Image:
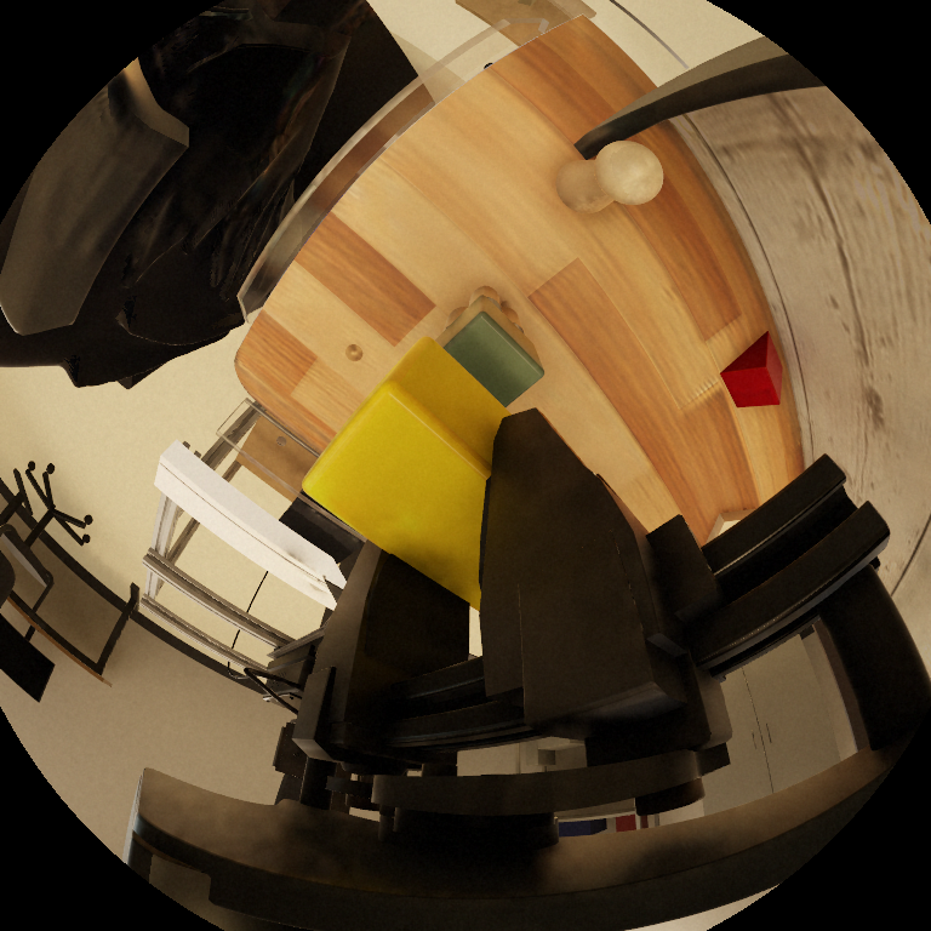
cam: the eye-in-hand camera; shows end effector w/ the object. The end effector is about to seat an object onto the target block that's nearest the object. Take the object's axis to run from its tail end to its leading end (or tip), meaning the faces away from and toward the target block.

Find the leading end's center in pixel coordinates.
(480, 460)
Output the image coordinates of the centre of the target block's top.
(481, 374)
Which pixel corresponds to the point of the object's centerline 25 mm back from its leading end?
(472, 534)
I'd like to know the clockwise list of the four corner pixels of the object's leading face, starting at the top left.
(427, 331), (598, 501), (516, 551), (350, 416)
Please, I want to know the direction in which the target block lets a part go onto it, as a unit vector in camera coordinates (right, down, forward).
[0.04, -0.61, 0.79]
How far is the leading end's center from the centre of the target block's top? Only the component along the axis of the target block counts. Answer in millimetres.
32.4 mm
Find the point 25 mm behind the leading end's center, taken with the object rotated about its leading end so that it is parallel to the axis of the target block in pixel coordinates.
(479, 540)
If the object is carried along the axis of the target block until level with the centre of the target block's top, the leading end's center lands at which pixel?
(481, 399)
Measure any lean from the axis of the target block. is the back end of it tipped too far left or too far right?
left
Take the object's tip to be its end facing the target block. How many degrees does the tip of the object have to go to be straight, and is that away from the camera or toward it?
3°, toward the camera
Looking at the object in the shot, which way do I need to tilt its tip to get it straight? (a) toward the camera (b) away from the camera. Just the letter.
a
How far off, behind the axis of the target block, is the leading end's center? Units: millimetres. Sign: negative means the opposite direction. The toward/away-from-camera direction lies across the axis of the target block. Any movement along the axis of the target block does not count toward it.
8.7
